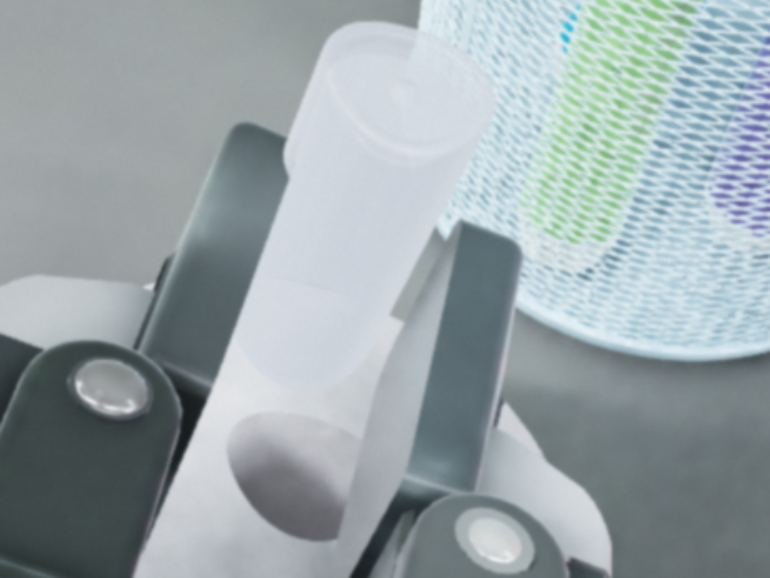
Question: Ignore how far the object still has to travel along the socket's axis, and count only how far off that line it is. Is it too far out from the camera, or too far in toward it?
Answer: Too far out from the camera, 1.9 mm.

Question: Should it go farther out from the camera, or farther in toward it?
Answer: Farther in toward the camera, 1.9 mm.

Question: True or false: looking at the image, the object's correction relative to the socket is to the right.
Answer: True

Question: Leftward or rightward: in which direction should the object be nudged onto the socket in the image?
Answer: Rightward

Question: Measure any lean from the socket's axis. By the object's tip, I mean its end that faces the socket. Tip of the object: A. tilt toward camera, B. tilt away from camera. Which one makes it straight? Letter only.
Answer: A

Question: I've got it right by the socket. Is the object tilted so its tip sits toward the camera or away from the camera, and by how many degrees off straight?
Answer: Tip away from the camera, 8.6°

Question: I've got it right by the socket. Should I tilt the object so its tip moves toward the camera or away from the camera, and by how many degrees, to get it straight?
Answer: Tip toward the camera, 8.6°
